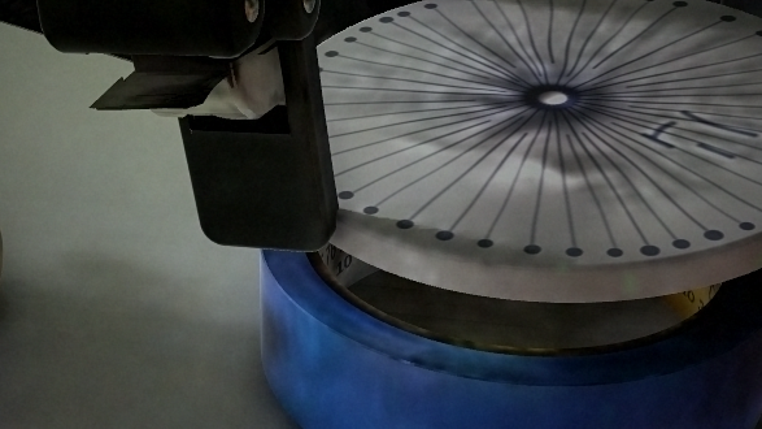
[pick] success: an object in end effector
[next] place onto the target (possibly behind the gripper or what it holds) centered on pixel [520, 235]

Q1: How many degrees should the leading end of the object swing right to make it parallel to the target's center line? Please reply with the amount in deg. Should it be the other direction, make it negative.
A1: -4

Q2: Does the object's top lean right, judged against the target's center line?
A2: No

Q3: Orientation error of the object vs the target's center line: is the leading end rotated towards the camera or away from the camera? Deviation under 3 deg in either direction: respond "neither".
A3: Away

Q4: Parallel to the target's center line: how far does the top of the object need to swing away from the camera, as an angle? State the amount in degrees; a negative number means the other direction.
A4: +5

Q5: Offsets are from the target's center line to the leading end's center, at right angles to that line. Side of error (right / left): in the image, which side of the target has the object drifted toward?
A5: Right

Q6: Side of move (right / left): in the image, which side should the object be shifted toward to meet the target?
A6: Left
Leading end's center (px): (559,138)
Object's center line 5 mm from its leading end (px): (559,113)
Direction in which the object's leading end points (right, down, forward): [0.06, 0.85, 0.52]
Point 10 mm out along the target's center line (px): (524,187)

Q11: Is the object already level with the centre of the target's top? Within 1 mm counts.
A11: No
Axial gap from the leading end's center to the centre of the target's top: 0.0197 m
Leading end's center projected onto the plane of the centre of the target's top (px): (550,236)
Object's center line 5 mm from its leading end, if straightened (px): (561,113)
